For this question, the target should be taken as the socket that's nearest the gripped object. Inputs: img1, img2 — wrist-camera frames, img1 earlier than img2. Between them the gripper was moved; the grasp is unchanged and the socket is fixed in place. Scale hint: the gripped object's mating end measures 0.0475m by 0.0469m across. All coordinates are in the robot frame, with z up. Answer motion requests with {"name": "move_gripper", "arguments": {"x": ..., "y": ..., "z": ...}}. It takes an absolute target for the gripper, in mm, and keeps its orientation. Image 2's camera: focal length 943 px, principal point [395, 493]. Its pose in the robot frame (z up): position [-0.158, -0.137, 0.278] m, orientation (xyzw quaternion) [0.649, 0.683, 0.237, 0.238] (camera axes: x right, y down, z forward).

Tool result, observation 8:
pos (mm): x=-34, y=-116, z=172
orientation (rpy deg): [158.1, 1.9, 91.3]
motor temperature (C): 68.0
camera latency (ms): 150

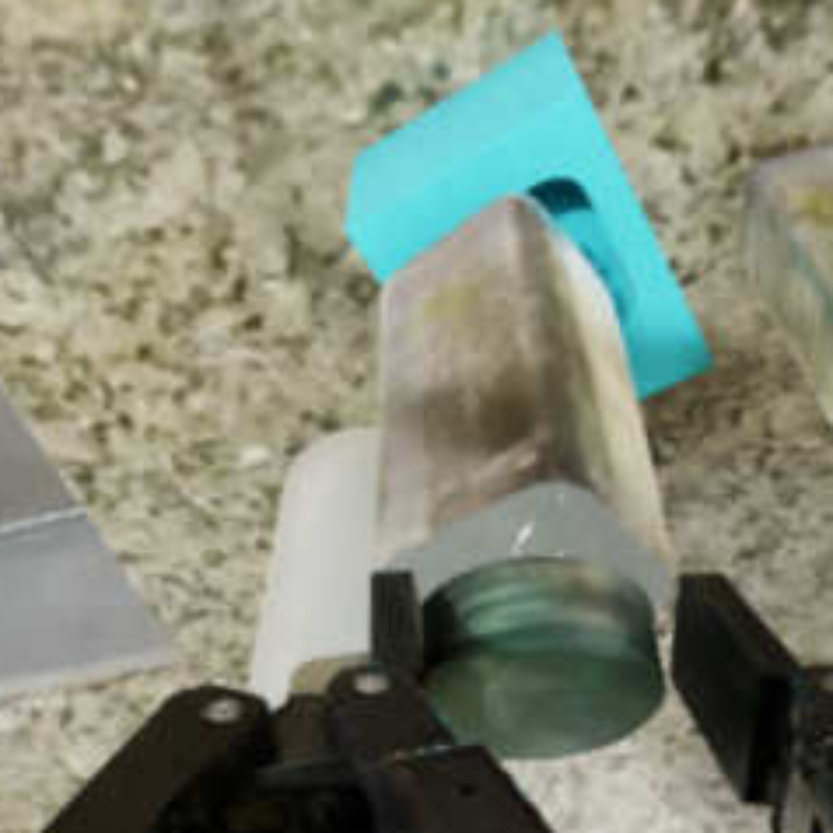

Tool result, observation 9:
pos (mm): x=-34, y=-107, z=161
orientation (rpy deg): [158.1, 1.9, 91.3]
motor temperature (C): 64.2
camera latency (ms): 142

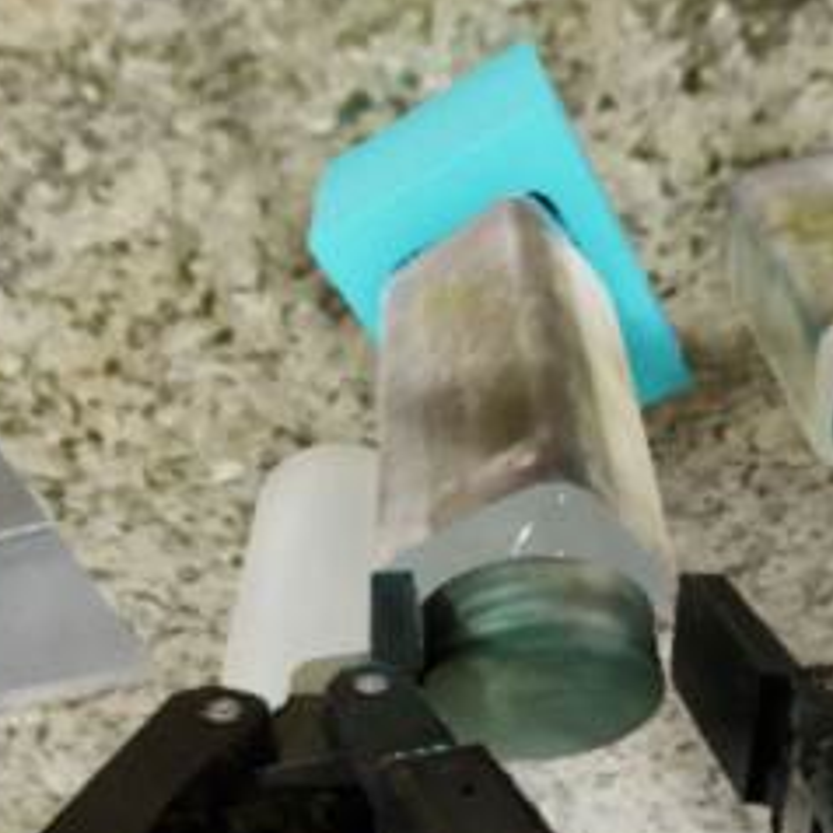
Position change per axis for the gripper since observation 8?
x=0, y=9, z=-11
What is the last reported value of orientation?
[158.1, 1.9, 91.3]
